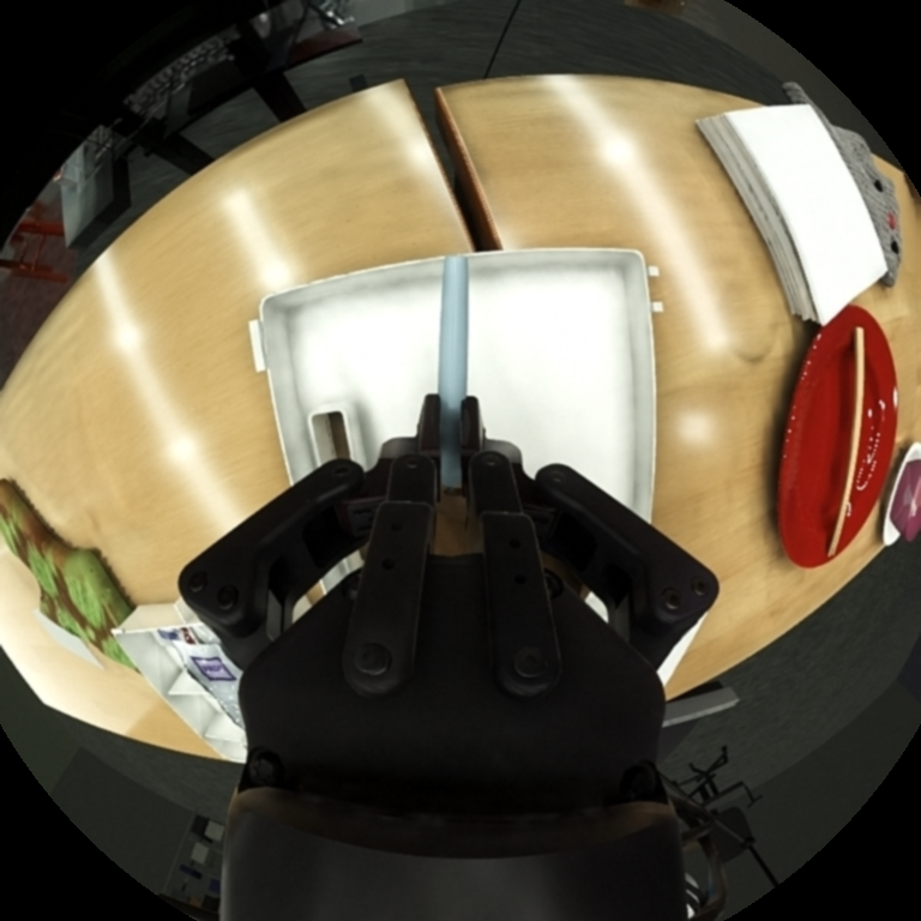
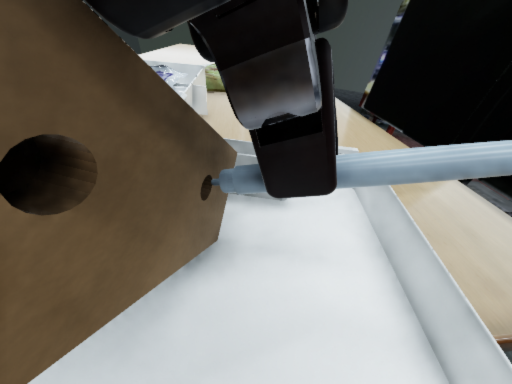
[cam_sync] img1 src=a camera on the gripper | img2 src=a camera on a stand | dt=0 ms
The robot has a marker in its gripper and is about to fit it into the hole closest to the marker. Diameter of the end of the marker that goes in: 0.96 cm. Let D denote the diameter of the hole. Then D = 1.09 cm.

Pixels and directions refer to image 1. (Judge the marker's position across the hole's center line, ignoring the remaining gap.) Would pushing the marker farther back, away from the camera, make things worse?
No
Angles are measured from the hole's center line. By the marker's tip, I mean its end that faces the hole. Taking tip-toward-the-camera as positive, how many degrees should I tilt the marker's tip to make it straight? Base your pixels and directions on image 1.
21 degrees
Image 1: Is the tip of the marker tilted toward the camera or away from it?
away
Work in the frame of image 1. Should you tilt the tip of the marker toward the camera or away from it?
toward
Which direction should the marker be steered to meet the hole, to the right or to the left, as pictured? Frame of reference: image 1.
It should be steered to the right.
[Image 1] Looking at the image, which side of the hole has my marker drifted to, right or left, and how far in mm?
Left, 2.2 mm
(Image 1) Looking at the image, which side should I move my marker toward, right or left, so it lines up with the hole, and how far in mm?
Right, 2.2 mm
